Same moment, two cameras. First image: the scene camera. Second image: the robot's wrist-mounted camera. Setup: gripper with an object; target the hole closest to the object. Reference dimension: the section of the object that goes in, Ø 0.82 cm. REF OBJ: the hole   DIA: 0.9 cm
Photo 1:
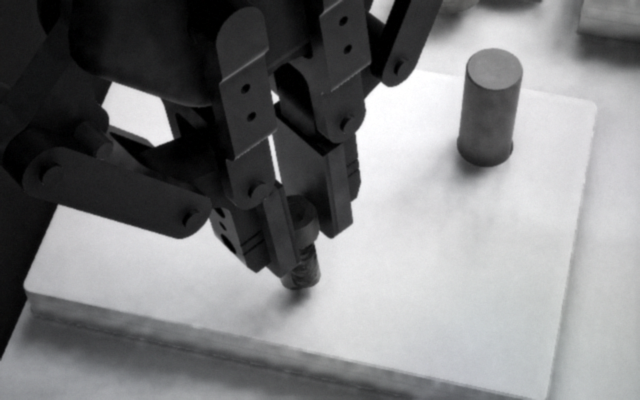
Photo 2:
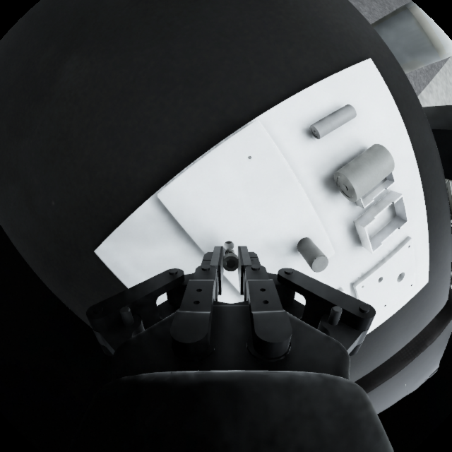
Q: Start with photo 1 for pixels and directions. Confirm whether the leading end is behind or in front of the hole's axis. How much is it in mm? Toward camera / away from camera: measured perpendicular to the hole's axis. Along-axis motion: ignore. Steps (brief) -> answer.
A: Photo 1: leading end at (306, 277), hole at (295, 275)
Photo 2: leading end at (229, 252), hole at (228, 245)
Let g be the gap along the axis, d the offset away from photo 1's camera, and s the offset to the right in photo 1
s ≈ 3.3 mm
In photo 1 it looks -0.7 mm out along the axis: 0.51 g + 0.86 d - 0.01 s = -0.7
In photo 2 it looks 6.0 mm out along the axis: 0.43 g - 0.7 d + 0.57 s = 6.0
Solving: g = 4.2 mm, d = -3.3 mm
=> In front, 3.3 mm
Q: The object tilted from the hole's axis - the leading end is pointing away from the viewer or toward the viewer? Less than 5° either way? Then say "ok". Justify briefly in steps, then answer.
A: If it were straight, the object would be seen about 31° from end-on
It's seen about 38° from end-on
Its back end leans 38 - 31 = 7° away from the viewer, so its leading end points toward the viewer
=> Toward
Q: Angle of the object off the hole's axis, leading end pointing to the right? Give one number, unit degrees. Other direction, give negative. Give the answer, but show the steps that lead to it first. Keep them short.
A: Leading end at (306, 277)
20 mm back along its center line: (296, 232)
If it were straight, that would be at (304, 239)
The difference has a component of 7.3 px to the left
At about 3.73 px/mm, that's 7.3 / 3.73 = 2.0 mm
Its back end leans asin(2.0 / 20) = 6° that way, so its leading end points to the right
=> 6
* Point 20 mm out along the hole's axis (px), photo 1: (292, 238)
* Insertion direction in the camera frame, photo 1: [0.02, 0.56, 0.83]
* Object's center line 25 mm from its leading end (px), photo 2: (230, 262)
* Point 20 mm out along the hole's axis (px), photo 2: (229, 256)
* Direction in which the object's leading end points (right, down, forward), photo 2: [-0.01, -0.18, 0.98]
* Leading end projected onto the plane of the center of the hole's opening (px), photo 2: (229, 250)
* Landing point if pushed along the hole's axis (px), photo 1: (307, 284)
